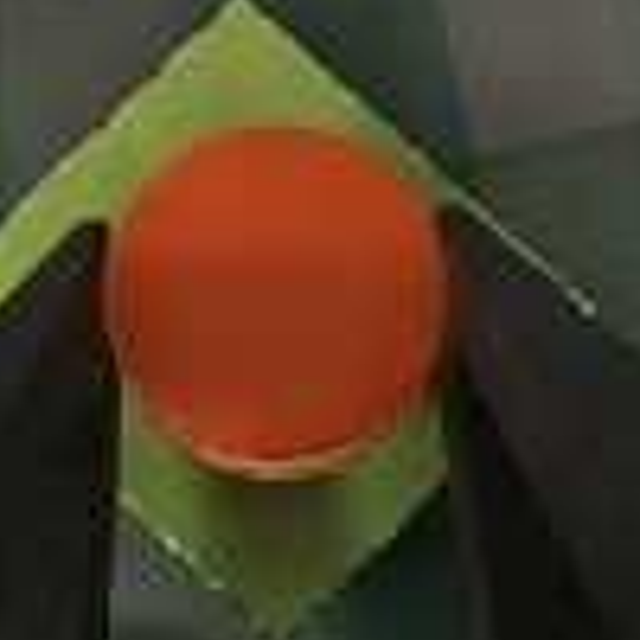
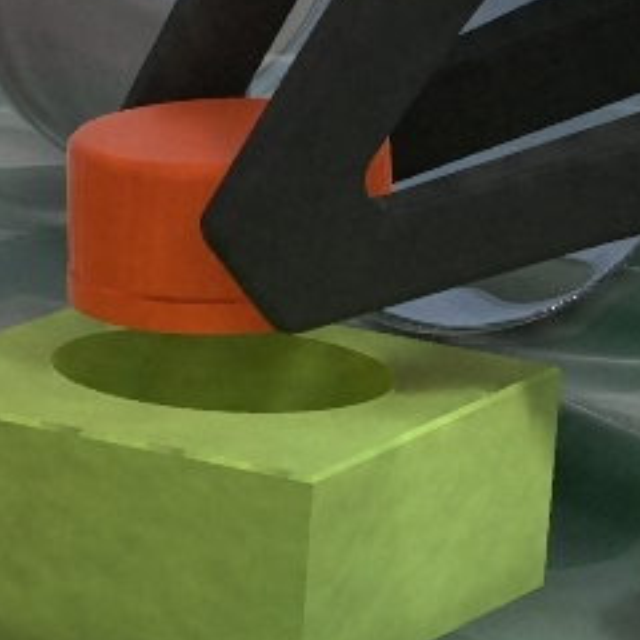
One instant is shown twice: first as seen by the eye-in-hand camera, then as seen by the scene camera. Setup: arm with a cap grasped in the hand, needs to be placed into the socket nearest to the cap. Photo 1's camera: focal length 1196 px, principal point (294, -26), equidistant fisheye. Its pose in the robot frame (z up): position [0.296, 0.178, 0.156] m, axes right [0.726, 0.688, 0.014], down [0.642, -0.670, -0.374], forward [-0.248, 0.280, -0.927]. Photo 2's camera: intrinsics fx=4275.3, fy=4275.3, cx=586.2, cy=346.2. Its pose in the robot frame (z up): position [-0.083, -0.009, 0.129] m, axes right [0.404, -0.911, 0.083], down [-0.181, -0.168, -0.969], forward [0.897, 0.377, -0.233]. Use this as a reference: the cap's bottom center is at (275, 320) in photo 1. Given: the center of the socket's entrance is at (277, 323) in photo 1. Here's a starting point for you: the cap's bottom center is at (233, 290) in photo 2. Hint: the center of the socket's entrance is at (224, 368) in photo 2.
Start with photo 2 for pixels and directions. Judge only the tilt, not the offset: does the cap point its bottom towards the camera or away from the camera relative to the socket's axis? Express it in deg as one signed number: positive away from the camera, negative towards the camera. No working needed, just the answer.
+2
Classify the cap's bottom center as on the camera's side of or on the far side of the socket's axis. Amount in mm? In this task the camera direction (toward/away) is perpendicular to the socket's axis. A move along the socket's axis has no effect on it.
Camera's side, 0.1 mm
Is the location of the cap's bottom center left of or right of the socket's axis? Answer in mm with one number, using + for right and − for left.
+0.5
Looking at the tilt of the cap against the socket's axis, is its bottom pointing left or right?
Right
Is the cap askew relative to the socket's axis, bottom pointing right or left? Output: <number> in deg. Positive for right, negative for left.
+6
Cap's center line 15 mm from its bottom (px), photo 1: (274, 288)
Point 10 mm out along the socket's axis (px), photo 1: (277, 314)
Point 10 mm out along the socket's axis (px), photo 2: (230, 271)
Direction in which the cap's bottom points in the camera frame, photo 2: [0.01, 0.96, 0.27]
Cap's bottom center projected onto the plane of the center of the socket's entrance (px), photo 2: (228, 368)
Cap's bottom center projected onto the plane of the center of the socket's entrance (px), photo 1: (275, 327)
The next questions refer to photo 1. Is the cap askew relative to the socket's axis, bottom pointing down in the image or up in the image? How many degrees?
Down, 6°
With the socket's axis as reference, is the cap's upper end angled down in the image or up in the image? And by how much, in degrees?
Up, 6°
